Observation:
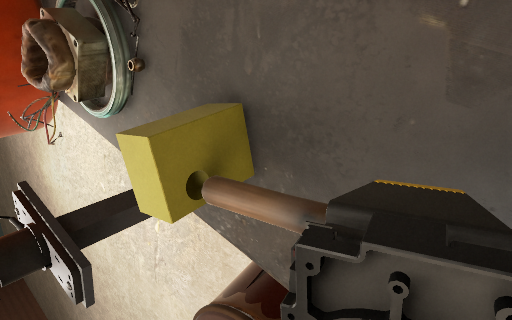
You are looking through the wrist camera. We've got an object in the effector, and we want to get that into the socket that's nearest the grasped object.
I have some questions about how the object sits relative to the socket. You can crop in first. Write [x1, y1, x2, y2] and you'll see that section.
[150, 120, 290, 260]
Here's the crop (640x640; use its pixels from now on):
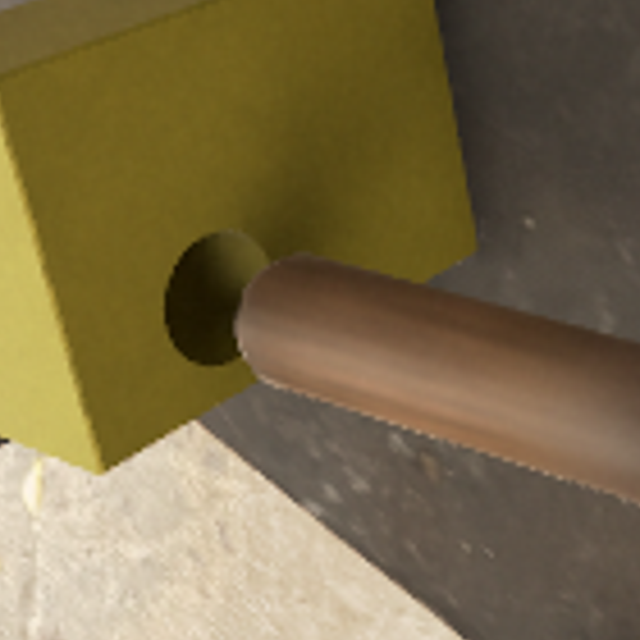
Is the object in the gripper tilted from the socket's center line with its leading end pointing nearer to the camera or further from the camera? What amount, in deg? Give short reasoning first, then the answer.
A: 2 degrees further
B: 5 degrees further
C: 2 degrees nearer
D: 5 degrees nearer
Leading end at (272, 313)
50 mm back along its center line: (515, 385)
If it were straight, that would be at (501, 369)
The difference has a component of 17.4 px further from the camera
At about 4.35 px/mm, that's 17.4 / 4.35 = 4.0 mm
Its tail end leans asin(4.0 / 50) = 5° that way, so its leading end points nearer to the camera
Answer: D
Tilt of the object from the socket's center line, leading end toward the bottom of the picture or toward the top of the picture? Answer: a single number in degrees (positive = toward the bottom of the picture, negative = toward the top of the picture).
-2
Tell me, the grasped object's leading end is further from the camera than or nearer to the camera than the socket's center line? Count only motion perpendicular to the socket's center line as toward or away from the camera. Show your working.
Leading end at (272, 313), socket at (220, 298)
Gap along the axis ≈ 7.1 mm
Pushed straight in, it lands at (244, 306)
Its miss has a component of 25.1 px further from the camera
Scale that way ≈ 4.61 px/mm
Offset = 25.1 / 4.61 = 5.4 mm
Answer: further
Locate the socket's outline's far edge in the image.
(270, 310)
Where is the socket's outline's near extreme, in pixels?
(166, 285)
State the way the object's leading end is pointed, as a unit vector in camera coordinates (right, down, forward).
[-0.79, -0.16, 0.60]
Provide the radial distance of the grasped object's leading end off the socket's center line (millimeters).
5.5
